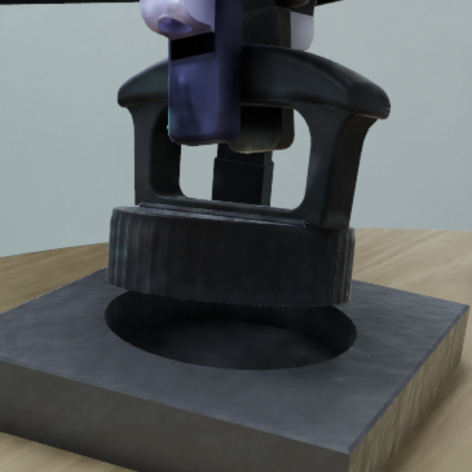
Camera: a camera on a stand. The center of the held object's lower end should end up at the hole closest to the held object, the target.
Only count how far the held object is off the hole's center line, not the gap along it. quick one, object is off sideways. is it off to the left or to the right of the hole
to the left
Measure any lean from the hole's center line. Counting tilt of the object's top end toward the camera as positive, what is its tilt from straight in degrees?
-13°
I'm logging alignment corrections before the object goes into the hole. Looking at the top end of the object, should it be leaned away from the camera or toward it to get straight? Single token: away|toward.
toward
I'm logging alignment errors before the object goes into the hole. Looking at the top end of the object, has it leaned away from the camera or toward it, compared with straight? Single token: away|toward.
away
